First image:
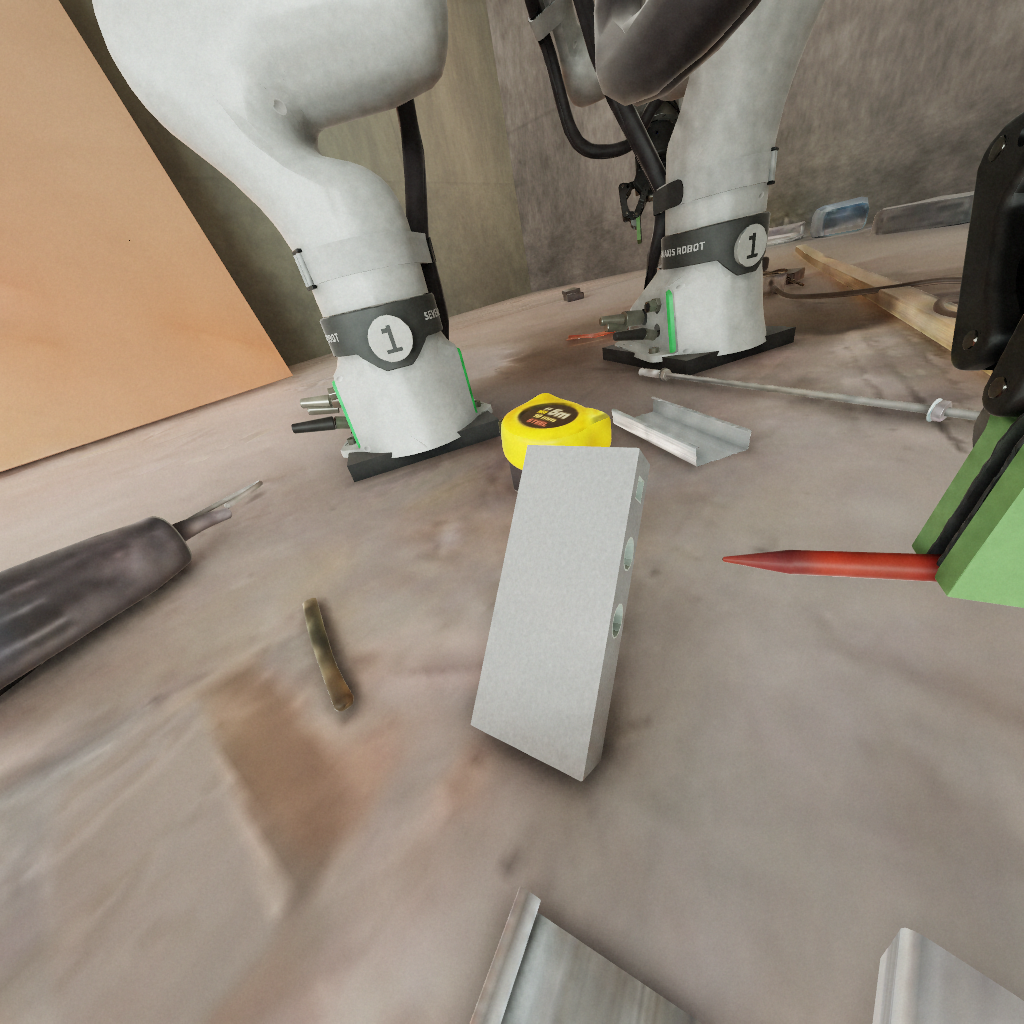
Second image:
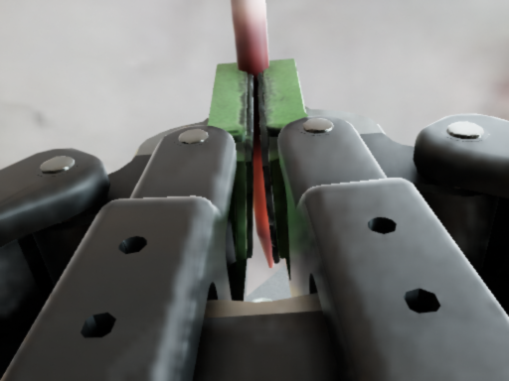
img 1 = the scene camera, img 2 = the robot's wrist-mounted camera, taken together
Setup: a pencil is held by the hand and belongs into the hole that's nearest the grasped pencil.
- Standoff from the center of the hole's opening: 29.1 mm
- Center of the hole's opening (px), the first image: (628, 554)

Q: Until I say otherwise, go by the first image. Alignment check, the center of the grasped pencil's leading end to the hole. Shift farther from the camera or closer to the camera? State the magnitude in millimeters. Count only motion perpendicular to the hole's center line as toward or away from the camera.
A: 2.8 mm farther

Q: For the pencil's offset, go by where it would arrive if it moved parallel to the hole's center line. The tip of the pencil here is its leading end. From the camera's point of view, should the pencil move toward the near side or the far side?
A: Toward the far side.
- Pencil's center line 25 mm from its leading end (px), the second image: (266, 212)
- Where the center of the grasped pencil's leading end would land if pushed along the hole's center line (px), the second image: (263, 321)

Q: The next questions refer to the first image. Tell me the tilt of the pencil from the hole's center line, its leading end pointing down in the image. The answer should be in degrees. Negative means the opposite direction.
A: 8

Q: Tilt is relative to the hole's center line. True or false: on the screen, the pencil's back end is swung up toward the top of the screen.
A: True
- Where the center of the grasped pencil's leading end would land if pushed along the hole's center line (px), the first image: (628, 544)

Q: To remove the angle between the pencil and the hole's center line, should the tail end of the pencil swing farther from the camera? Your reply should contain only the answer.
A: No

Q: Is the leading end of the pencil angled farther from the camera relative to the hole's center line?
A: No
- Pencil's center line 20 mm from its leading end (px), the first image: (800, 562)
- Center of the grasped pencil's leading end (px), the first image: (721, 559)
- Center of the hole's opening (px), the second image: (263, 311)
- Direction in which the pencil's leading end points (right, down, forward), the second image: [0.08, 0.75, 0.66]
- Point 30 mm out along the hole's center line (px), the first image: (724, 570)
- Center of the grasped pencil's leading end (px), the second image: (271, 267)
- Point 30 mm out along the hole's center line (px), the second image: (270, 255)
